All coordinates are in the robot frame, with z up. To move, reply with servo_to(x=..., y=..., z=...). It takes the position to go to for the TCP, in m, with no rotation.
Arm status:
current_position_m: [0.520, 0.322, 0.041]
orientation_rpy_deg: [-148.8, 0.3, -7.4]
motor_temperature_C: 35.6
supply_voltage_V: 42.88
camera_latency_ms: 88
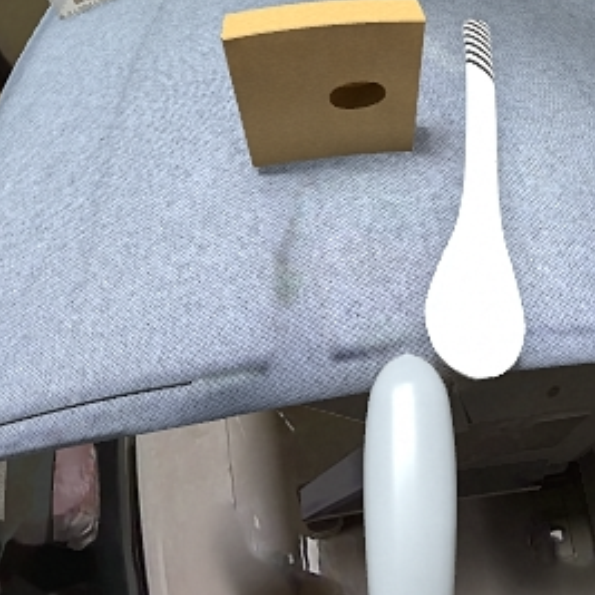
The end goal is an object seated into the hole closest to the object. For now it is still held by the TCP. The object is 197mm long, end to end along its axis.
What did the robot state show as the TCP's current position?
[0.520, 0.322, 0.041]
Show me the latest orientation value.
[-148.8, 0.3, -7.4]
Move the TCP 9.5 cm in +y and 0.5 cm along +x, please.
servo_to(x=0.525, y=0.417, z=0.041)
